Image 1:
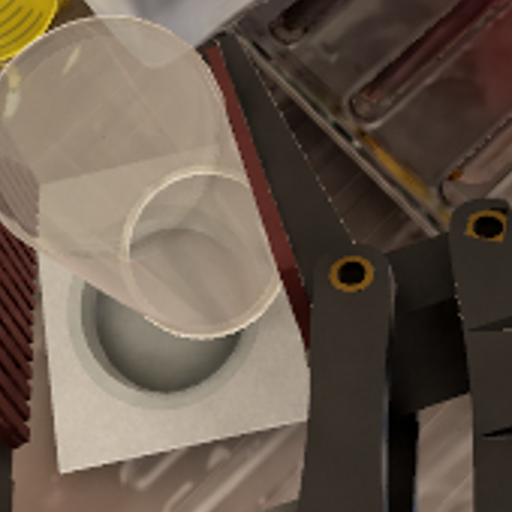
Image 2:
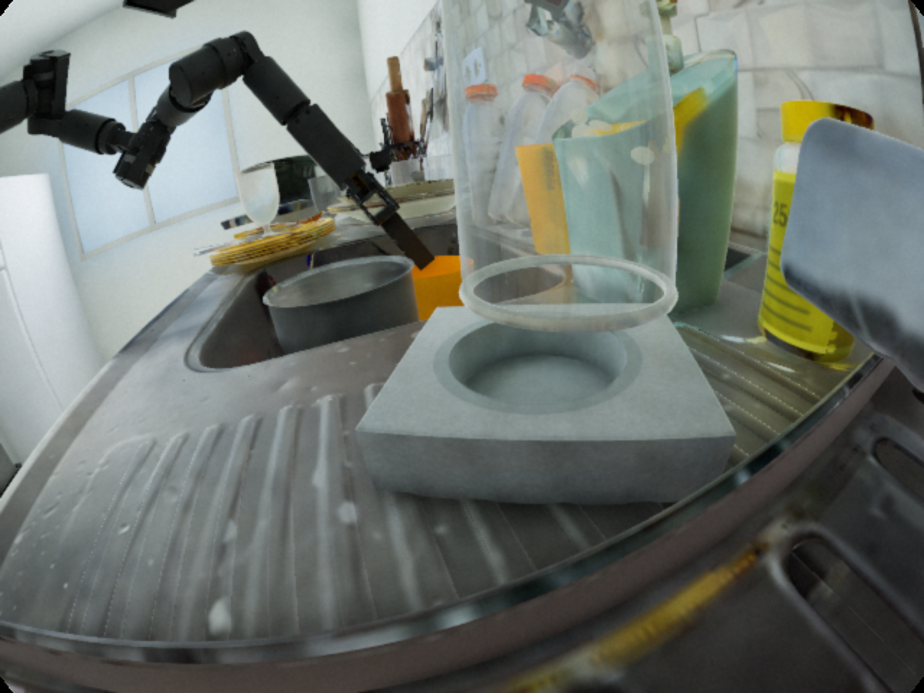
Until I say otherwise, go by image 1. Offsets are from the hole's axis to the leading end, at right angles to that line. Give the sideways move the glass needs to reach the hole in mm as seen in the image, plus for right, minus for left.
-20.6 mm
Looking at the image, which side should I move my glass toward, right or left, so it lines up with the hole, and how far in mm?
Left, 20.6 mm
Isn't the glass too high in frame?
Yes
